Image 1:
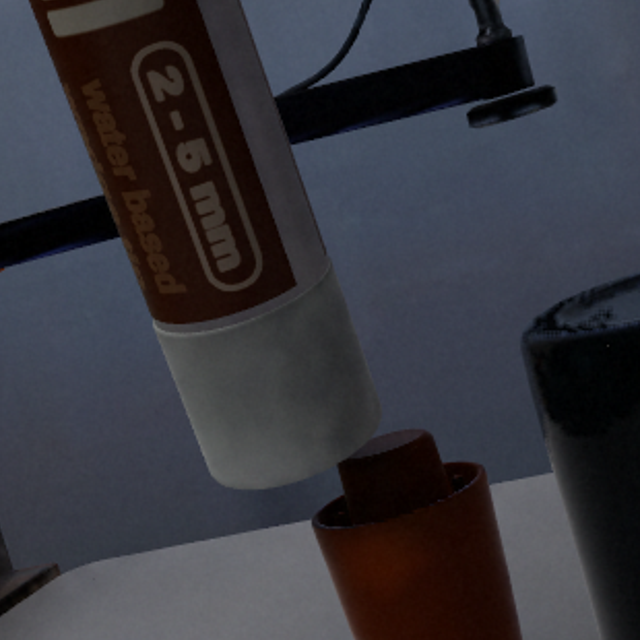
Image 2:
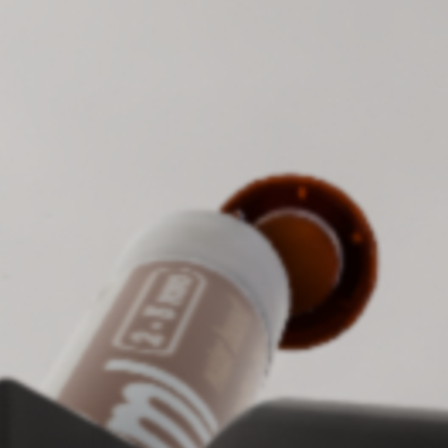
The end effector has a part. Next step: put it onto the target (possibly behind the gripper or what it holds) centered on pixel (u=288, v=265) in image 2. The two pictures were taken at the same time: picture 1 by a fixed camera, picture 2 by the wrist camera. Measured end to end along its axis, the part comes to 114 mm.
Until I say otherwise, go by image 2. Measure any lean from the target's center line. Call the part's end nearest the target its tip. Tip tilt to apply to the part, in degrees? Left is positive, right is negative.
+5°

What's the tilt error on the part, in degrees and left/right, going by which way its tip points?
5° right

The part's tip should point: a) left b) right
a

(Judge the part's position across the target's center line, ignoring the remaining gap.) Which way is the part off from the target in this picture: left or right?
left

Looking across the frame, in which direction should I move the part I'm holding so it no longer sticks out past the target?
To the right.

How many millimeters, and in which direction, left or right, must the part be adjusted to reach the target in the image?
8 mm, right

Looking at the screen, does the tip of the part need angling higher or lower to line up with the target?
Lower

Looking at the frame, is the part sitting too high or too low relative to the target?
Too low

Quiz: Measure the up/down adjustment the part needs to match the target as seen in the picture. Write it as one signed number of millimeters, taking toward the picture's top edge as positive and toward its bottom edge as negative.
+3 mm

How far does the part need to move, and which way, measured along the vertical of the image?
3 mm toward the top
